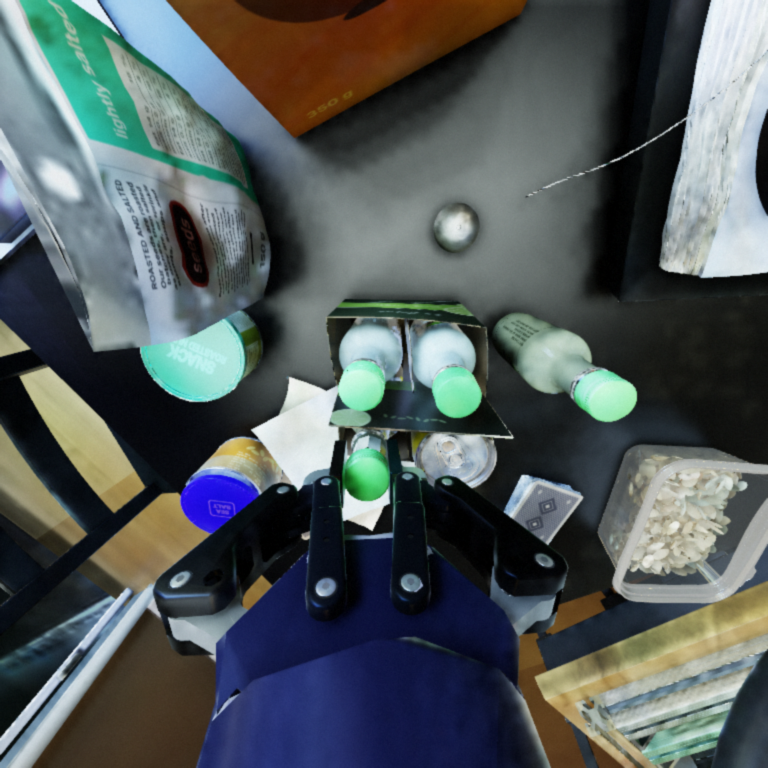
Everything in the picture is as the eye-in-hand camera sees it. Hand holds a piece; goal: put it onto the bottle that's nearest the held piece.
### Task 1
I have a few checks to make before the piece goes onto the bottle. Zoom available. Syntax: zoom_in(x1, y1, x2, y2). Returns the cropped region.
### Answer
zoom_in(310, 430, 410, 530)
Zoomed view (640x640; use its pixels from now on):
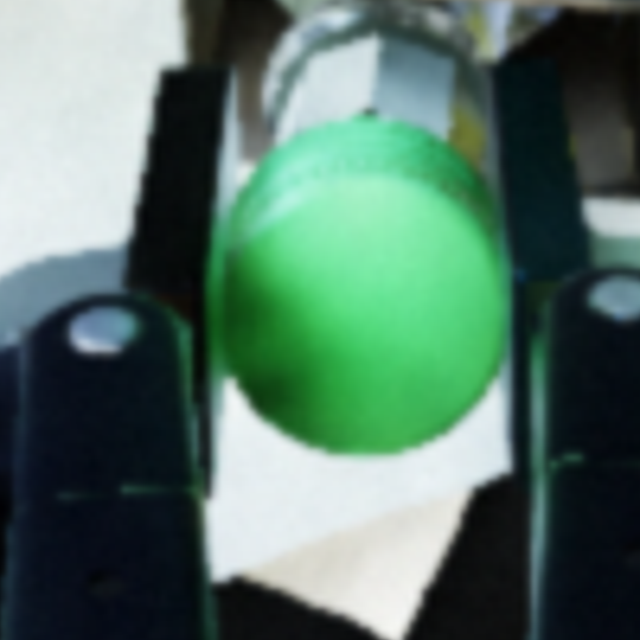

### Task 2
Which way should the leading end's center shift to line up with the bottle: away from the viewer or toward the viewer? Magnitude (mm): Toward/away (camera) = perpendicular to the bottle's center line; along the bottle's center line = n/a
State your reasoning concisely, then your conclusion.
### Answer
Leading end at [364, 249], bottle at [370, 200]
Gap along the axis ≈ 7.6 mm
Pushed straight on, it lands at [371, 200]
Its miss has a component of 0.4 px toward the viewer
Scale that way ≈ 8.78 px/mm
Offset = 0.4 / 8.78 = 0.0 mm
Final answer: 0.0 mm

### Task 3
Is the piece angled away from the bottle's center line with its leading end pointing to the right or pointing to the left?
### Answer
left

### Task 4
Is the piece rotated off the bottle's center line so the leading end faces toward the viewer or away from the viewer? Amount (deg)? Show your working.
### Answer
Leading end at [364, 249]
10 mm back along its center line: [365, 289]
If it were straight, that would be at [352, 318]
The difference has a component of 27.6 px toward the viewer
At about 9.38 px/mm, that's 27.6 / 9.38 = 2.9 mm
Its tail end leans asin(2.9 / 10) = 17° that way, so its leading end points away from the viewer
Final answer: away, 17°
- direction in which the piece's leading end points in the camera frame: [-0.06, -0.09, 0.99]
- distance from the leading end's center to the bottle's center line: 0.1 mm
